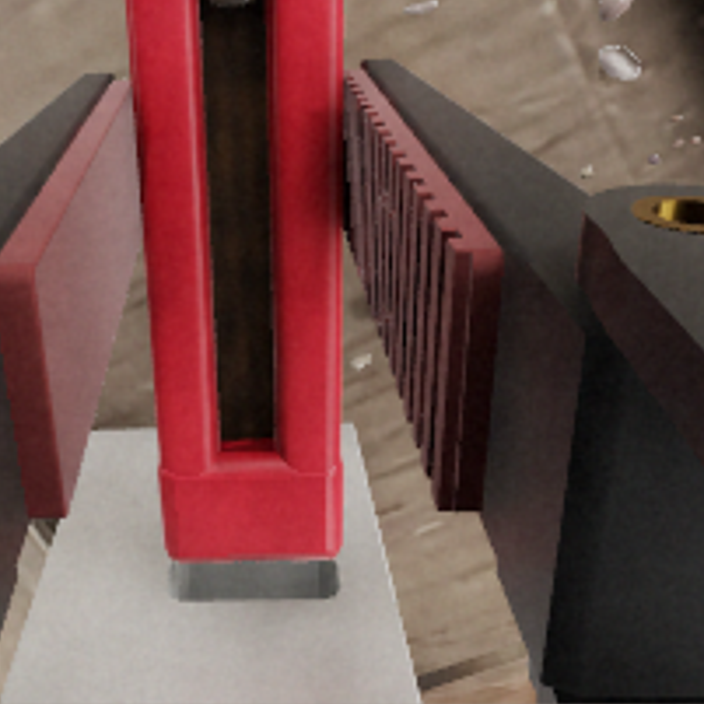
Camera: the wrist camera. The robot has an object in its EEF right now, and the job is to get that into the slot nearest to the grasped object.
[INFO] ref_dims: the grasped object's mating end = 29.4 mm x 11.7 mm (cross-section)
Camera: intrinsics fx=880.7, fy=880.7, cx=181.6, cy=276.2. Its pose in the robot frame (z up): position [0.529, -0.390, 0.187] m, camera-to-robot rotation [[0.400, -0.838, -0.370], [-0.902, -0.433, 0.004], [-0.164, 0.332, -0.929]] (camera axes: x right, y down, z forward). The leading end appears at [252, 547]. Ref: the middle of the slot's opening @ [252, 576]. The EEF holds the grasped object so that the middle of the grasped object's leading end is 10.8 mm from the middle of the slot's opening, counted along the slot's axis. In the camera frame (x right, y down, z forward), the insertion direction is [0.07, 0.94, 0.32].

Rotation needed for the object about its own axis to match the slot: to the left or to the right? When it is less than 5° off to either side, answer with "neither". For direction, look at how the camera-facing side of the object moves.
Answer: neither
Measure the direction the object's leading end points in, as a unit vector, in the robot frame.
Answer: [-0.89, -0.46, -0.01]
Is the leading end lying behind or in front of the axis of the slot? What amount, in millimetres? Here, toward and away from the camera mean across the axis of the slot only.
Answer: 6.3 mm in front
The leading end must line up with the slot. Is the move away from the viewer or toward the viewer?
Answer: Away
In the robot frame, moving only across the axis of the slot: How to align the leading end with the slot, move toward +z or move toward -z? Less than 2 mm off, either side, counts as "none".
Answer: -z
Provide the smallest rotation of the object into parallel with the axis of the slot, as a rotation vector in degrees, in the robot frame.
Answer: [0, 1, 1]
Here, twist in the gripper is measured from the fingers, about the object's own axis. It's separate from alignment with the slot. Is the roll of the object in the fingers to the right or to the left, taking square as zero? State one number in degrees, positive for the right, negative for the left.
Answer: 0
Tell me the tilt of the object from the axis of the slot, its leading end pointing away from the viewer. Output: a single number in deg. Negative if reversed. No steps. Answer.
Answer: +1
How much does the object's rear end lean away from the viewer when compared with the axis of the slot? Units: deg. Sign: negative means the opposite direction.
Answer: -1
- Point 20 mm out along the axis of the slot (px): [247, 478]
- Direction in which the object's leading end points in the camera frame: [0.06, 0.94, 0.34]
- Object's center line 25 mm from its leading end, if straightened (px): [245, 413]
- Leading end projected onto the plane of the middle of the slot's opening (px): [255, 600]
